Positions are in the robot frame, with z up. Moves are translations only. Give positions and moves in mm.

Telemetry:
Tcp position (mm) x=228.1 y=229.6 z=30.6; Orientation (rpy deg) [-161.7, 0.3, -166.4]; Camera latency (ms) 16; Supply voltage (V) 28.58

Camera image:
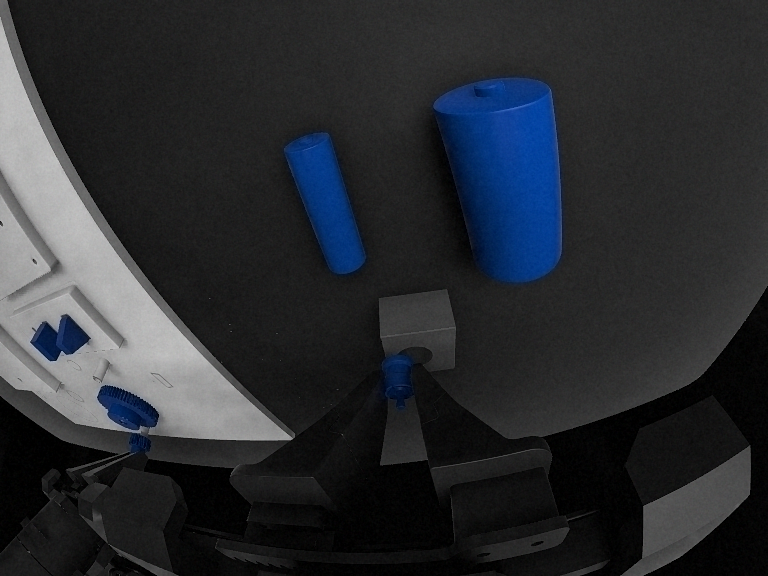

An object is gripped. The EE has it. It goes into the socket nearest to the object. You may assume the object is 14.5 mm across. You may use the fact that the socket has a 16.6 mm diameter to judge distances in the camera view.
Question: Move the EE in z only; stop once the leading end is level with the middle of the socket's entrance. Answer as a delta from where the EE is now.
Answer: x=0.0 y=0.0 z=-3.6
